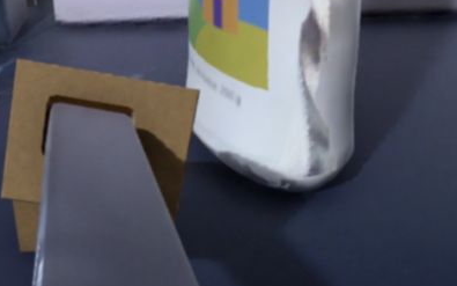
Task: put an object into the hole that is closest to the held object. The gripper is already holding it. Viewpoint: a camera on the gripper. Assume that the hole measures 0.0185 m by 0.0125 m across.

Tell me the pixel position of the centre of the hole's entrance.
[88, 132]
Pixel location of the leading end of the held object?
[87, 133]
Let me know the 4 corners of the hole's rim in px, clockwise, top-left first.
[47, 93], [137, 108], [127, 170], [39, 157]
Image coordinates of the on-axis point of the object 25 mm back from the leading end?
[92, 166]
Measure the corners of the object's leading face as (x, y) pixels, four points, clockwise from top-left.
[51, 100], [132, 114], [122, 164], [44, 151]
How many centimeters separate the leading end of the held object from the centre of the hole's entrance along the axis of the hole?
Hard to tell when looking along the axis: roughly 0.00 to 1.60 cm. A look from the side would help.
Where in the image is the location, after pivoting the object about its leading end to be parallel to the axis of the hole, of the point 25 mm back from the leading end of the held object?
[96, 130]
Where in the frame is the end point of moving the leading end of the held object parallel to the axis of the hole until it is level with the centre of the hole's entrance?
[86, 133]
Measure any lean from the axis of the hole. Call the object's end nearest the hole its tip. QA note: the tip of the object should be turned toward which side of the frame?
Left
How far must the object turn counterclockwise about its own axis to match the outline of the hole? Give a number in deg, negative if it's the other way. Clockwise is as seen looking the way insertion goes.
1
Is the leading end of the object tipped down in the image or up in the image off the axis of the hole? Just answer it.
up
